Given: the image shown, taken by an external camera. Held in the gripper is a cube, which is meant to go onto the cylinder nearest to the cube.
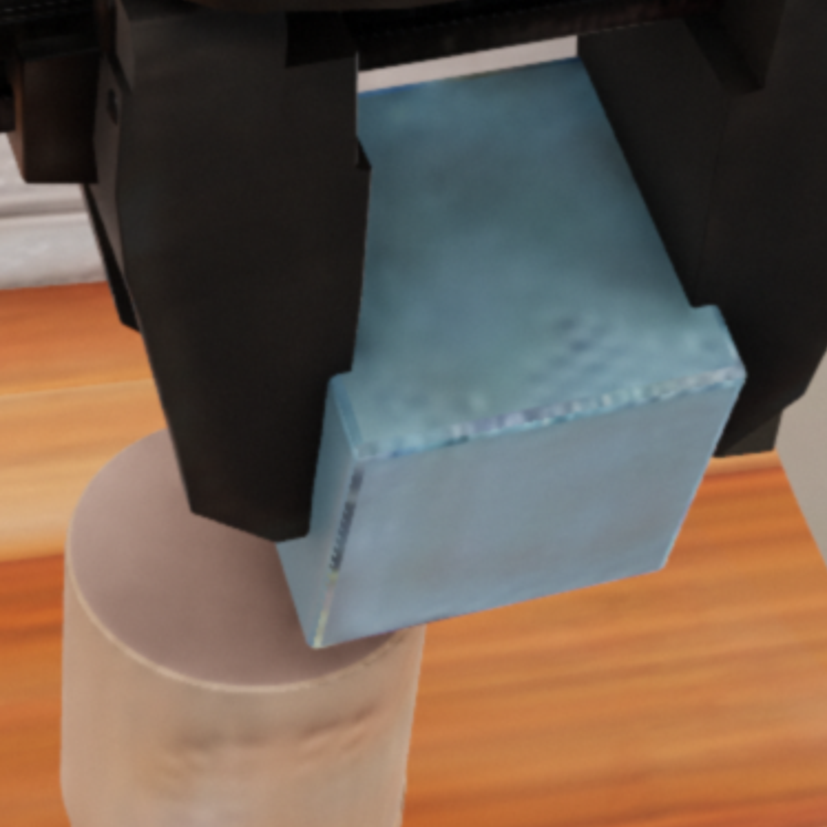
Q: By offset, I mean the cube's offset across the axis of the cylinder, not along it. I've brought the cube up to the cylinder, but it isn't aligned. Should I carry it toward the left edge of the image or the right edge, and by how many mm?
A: The left edge, 13.3 mm
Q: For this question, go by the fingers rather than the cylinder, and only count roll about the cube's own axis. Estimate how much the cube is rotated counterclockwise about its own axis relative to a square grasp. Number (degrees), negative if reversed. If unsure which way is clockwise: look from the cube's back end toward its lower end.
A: -1
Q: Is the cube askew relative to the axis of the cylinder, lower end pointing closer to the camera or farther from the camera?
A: farther
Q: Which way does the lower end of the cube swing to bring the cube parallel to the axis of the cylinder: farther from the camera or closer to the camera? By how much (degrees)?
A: 11° closer
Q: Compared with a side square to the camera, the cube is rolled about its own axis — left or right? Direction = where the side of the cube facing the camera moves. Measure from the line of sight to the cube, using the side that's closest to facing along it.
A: right
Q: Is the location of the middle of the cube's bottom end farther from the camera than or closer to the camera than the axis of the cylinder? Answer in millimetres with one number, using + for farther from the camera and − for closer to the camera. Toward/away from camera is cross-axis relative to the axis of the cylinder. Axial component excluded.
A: 4.7
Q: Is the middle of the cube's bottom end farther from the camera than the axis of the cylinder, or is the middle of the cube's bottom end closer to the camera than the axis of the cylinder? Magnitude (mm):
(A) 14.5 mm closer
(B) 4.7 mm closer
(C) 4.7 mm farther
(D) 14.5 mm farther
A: C
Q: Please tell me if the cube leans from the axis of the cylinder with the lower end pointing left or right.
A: left
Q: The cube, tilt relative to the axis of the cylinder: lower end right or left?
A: left
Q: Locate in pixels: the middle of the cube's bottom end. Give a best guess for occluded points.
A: (431, 449)
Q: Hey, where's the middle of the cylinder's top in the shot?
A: (251, 543)
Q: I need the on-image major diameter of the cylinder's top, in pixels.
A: 368
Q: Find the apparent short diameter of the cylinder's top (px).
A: 277
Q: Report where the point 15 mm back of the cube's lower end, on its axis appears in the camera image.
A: (459, 343)
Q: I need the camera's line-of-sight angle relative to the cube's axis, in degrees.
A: 33
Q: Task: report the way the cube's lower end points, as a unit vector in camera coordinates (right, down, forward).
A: [-0.15, 0.59, 0.80]
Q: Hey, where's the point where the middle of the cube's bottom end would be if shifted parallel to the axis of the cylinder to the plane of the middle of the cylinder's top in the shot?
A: (422, 516)
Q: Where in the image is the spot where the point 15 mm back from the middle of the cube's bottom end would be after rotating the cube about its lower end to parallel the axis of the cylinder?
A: (450, 312)
